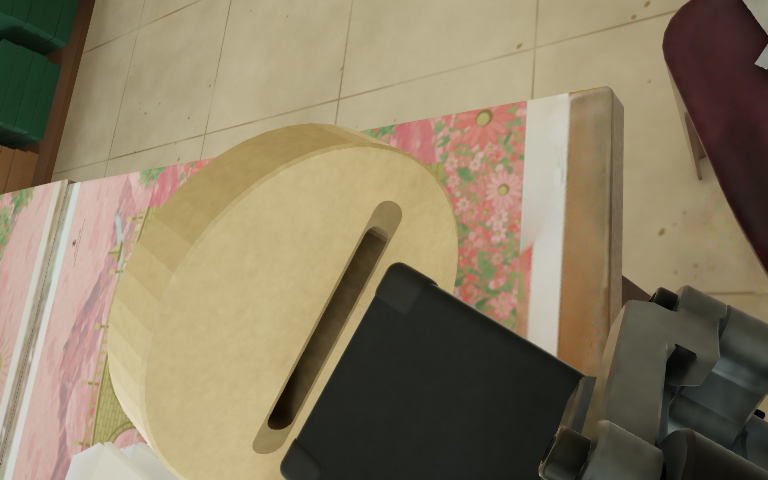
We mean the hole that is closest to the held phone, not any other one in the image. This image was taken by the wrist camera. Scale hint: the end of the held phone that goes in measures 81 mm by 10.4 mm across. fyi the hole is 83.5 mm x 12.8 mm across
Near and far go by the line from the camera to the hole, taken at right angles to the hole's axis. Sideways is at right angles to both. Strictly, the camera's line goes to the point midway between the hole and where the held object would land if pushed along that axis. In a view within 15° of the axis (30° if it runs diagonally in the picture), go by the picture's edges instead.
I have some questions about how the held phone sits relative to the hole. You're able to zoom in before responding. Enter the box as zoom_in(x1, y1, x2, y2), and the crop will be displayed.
zoom_in(110, 40, 550, 480)
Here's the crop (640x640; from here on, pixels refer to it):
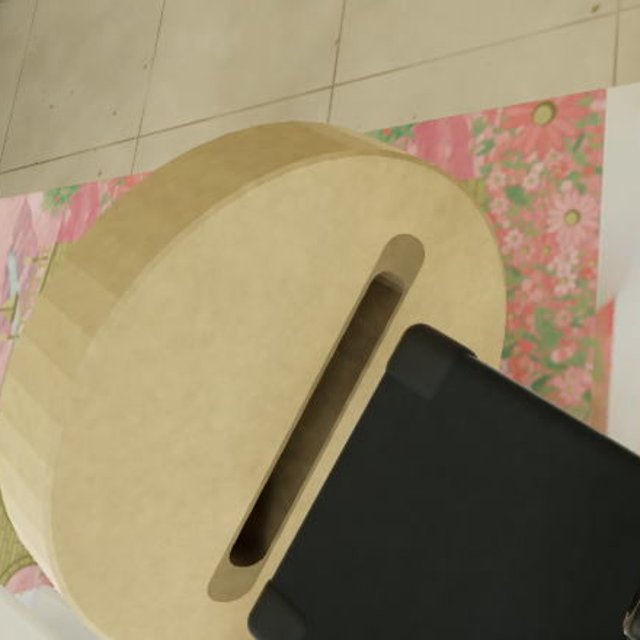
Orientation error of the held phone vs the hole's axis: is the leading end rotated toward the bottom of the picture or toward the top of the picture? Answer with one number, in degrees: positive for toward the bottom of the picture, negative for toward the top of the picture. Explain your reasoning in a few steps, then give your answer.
Leading end at (332, 473)
50 mm back along its center line: (492, 603)
If it were straight, that would be at (492, 603)
The difference has a component of 0.2 px toward the bottom of the picture
At about 5.25 px/mm, that's 0.2 / 5.25 = 0.0 mm
Its back end leans asin(0.0 / 50) = 0° that way
Answer: 0
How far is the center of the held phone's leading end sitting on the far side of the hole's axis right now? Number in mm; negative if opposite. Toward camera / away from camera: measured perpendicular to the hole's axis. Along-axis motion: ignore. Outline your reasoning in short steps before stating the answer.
Leading end at (332, 473), hole at (317, 421)
Gap along the axis ≈ 19.7 mm
Pushed straight in, it lands at (281, 432)
Its miss has a component of 21.3 px to the near side
Scale that way ≈ 2.63 px/mm
Offset = 21.3 / 2.63 = 8.1 mm
Answer: -8.1
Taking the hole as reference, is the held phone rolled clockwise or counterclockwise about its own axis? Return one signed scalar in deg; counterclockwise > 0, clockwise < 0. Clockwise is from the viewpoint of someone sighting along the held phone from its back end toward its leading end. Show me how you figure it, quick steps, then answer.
Across its leading end, its midline runs from (250, 622) to (414, 323)
Matched to the hole, that would run from (253, 622) to (412, 322)
So it's rolled about 1° clockwise
Answer: -1
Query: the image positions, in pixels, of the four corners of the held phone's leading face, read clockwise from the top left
(404, 318), (424, 327), (262, 622), (238, 622)
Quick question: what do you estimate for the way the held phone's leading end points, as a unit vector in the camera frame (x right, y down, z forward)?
[-0.67, -0.38, 0.64]
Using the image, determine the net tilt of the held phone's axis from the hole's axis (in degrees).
0
